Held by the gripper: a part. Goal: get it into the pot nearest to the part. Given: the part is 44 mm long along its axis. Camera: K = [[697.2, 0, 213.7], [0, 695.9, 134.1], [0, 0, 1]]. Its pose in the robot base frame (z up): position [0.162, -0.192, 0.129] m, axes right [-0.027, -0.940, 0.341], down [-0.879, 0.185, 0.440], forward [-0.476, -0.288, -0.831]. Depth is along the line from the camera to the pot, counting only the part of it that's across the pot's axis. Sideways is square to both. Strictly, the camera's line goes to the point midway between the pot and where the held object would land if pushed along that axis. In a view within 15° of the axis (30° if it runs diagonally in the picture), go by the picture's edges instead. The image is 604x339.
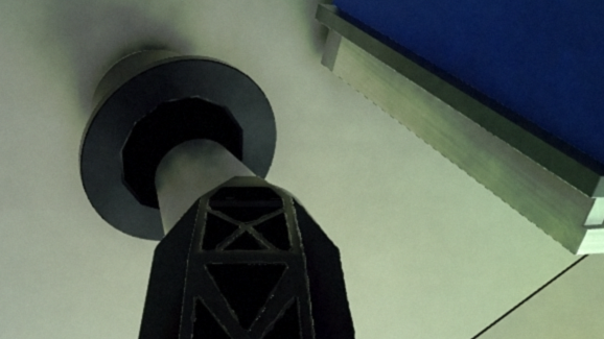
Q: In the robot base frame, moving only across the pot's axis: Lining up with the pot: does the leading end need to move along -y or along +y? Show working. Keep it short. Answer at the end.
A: Move right ≈ 0.2 mm, along [0.43, -0.90, 0.00]
Move farther from the camera ≈ -5.2 mm, along [-0.90, -0.43, 0.00]
y: 0.2 × -0.9 + -5.2 × -0.43 = 2.1 mm
=> +y

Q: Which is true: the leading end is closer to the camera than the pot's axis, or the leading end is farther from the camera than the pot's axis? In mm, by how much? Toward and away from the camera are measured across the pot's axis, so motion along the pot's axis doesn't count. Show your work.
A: Leading end at [194, 174], pot at [183, 155]
Gap along the axis ≈ 1.9 mm
Pushed straight in, it lands at [192, 171]
Its miss has a component of 17.4 px farther from the camera
Scale that way ≈ 3.35 px/mm
Offset = 17.4 / 3.35 = 5.2 mm
=> farther, 5.2 mm

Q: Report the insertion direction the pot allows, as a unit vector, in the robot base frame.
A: [0.00, 0.00, -1.00]

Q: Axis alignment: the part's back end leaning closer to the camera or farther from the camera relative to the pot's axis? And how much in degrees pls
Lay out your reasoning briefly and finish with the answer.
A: If it were straight, the part would be seen about 36° from end-on
It's seen about 34° from end-on
Its back end leans 36 - 34 = 2° closer to the camera, so its leading end points farther from the camera
=> closer, 2°

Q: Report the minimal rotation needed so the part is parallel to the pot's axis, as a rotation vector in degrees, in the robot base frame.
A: [2, 0, 0]

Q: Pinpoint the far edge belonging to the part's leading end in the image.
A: [212, 202]

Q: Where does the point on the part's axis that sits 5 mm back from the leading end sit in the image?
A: [200, 185]

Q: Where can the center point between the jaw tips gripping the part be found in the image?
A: [234, 255]

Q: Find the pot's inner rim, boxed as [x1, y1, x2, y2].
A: [122, 98, 240, 209]

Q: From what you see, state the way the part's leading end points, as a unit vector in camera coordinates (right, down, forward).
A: [-0.30, -0.44, 0.84]

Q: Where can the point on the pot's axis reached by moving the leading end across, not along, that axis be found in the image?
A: [185, 159]

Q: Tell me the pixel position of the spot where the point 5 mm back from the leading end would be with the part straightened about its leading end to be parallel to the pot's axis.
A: [201, 184]
